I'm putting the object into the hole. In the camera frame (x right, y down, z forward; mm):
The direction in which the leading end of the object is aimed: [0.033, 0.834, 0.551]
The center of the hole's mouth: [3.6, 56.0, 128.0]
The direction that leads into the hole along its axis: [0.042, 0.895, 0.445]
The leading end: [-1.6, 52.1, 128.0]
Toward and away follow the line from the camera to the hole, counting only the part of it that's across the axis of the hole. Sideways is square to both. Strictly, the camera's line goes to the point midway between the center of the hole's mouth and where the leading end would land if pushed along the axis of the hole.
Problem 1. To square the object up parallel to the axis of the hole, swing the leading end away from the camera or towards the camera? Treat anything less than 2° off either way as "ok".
towards
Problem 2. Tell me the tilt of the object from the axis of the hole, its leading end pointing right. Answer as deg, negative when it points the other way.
0
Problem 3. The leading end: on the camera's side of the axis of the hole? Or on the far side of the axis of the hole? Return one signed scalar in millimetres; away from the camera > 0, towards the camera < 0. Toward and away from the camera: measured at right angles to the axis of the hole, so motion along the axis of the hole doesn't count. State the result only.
2.0
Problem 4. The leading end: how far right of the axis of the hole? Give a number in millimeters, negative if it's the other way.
-5.0
